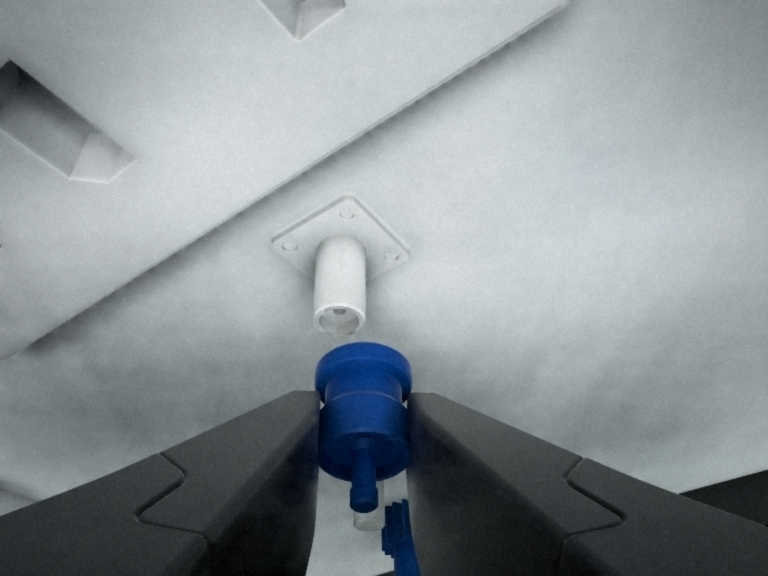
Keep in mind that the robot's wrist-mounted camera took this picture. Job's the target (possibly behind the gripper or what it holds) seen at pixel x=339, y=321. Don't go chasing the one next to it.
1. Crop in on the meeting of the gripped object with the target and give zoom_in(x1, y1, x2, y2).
zoom_in(220, 216, 580, 576)
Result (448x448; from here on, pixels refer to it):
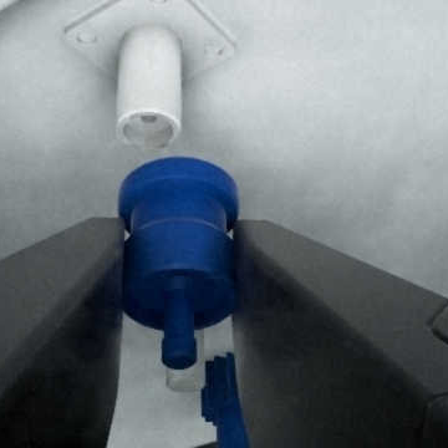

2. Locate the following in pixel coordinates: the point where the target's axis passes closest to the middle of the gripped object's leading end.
[146, 182]

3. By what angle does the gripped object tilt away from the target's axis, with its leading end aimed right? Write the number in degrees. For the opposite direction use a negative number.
0

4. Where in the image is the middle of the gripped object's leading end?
[178, 194]

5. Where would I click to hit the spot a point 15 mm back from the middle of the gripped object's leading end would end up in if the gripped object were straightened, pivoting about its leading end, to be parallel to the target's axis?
[179, 308]

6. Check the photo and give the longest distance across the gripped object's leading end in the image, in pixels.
119

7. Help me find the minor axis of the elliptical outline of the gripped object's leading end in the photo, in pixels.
76

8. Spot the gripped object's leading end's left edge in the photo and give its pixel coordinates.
[118, 193]

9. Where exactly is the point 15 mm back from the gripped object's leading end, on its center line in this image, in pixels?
[179, 302]

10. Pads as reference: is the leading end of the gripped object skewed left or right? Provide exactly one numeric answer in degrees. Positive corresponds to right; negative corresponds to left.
0

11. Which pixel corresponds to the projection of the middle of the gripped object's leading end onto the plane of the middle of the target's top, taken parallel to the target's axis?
[178, 143]

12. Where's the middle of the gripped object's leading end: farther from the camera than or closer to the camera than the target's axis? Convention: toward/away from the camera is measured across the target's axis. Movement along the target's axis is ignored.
Farther

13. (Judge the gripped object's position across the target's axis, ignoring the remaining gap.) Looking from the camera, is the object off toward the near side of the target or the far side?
Far side

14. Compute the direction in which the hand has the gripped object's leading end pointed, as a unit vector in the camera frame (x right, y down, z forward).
[-0.02, -0.69, 0.72]

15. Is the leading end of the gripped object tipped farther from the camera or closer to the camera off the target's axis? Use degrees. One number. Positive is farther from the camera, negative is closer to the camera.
+5

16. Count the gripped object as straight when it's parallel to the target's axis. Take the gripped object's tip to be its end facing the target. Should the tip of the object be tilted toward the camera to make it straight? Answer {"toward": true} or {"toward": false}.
{"toward": true}

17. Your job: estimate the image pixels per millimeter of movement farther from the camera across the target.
5.0

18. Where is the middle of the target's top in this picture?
[148, 131]

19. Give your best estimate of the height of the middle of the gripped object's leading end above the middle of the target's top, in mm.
8
